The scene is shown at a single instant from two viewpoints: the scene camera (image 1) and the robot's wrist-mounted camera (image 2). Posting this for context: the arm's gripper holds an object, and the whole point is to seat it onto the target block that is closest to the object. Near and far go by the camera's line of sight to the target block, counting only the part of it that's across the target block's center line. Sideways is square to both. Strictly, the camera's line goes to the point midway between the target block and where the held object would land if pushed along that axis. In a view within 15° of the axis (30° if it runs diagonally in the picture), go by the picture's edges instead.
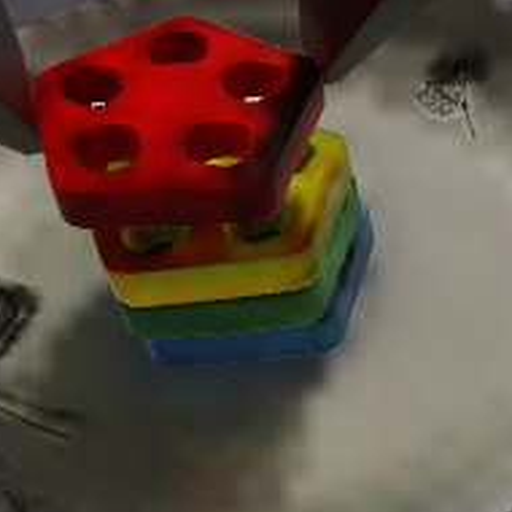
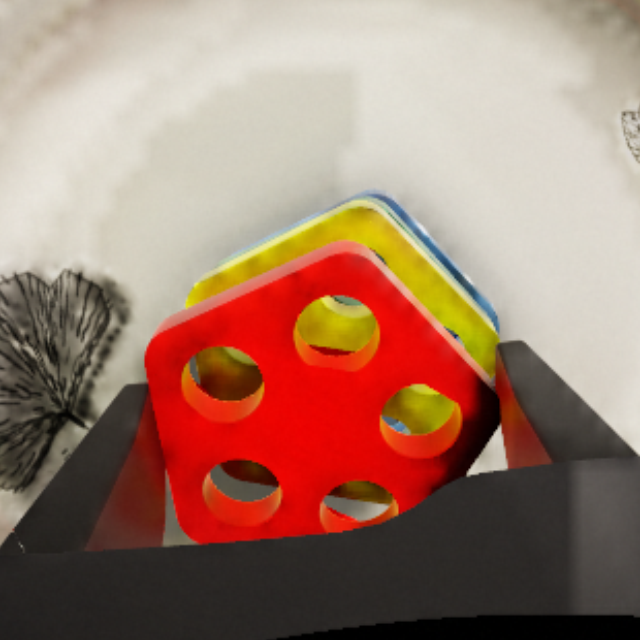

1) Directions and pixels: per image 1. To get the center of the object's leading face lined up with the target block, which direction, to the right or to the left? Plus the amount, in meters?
right, 0.0030 m
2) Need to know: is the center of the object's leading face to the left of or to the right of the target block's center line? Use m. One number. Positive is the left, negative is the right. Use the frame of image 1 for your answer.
+0.0030
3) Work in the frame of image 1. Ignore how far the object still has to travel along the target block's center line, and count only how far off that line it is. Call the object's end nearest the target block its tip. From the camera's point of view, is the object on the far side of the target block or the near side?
The near side
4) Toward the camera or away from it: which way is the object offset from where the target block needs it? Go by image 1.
Toward
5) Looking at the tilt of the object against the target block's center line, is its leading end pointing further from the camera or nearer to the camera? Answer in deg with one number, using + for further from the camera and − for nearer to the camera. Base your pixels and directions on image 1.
+4
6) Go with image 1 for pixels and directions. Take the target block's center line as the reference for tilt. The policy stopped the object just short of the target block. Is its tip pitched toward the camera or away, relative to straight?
Its tip is pitched away from the camera.
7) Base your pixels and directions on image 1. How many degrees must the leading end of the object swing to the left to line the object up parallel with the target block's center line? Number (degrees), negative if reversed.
-2
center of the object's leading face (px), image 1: (177, 137)
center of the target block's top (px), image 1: (206, 180)
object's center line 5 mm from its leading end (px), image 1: (172, 114)
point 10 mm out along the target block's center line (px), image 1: (194, 135)
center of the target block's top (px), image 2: (337, 371)
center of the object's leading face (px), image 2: (316, 411)
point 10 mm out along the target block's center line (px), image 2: (335, 392)
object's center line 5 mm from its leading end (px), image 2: (316, 425)
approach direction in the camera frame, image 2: [0.10, -0.28, 0.95]
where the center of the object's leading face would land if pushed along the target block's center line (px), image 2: (320, 384)
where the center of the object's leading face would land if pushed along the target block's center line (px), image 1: (193, 191)
